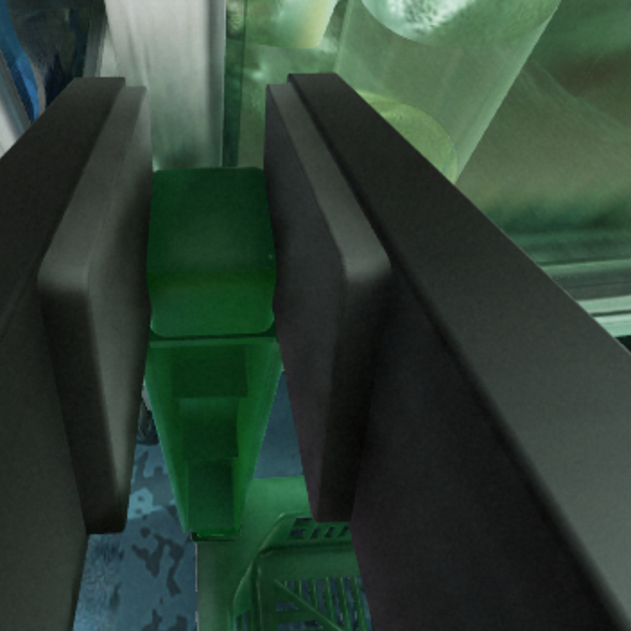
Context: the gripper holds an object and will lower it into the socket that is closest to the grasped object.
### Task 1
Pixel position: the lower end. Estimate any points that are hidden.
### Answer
[210, 504]

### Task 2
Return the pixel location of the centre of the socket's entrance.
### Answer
[215, 506]

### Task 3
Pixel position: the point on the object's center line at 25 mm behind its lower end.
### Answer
[210, 491]

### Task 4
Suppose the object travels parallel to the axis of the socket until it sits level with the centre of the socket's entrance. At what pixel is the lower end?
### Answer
[210, 505]

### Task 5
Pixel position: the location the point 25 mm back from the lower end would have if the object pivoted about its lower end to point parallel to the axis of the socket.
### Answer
[210, 497]

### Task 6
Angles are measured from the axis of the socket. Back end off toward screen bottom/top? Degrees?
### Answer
Toward screen top, 4°

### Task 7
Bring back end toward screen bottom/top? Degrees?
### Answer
Toward screen bottom, 4°

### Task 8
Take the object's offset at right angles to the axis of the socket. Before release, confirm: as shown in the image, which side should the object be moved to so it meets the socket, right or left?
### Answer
Right

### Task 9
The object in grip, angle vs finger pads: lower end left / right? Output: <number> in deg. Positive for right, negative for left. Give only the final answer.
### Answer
0

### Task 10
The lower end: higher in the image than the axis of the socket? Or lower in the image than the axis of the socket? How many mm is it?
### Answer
0 mm

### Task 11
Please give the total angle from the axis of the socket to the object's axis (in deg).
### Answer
4

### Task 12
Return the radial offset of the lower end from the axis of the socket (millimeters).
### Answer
2
